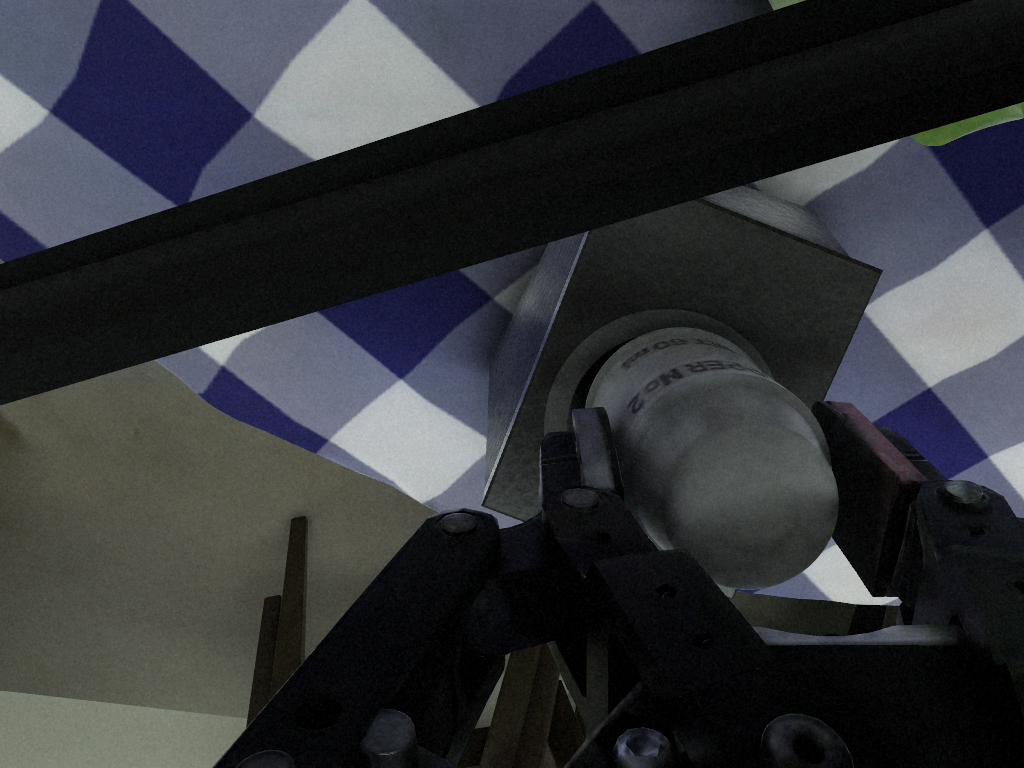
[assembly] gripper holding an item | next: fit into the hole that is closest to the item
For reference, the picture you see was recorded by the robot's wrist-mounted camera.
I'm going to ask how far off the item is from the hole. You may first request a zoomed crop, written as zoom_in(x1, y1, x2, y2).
zoom_in(470, 220, 840, 590)
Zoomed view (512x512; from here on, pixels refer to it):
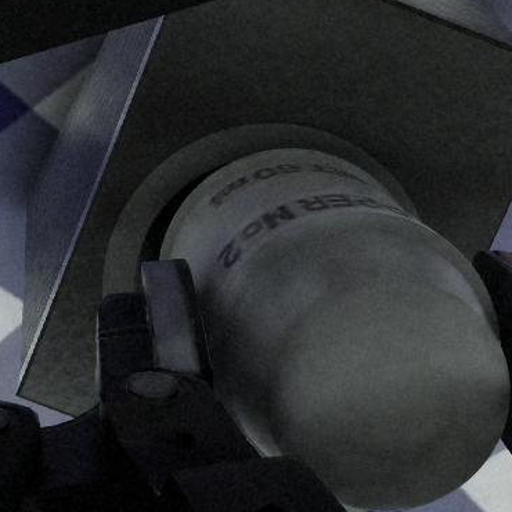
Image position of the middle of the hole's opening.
[267, 287]
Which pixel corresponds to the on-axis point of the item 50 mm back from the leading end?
[352, 355]
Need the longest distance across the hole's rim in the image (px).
268 px
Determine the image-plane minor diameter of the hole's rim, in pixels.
256 px
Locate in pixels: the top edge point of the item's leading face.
[290, 148]
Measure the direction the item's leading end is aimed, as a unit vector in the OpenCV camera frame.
[0.02, -0.17, 0.99]
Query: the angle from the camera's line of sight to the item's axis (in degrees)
16°
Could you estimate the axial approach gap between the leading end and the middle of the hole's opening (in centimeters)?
0.12 cm
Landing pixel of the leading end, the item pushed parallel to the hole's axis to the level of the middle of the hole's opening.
[285, 275]
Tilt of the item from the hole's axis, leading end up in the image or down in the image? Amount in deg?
0°
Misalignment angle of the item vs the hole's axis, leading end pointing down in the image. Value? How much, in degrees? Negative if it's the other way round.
0
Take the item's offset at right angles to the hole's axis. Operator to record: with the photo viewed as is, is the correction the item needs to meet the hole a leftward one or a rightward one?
Leftward
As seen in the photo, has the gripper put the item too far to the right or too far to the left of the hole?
It has put it too far to the right.
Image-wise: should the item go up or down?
Down
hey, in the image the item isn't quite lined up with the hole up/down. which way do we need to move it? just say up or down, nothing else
down
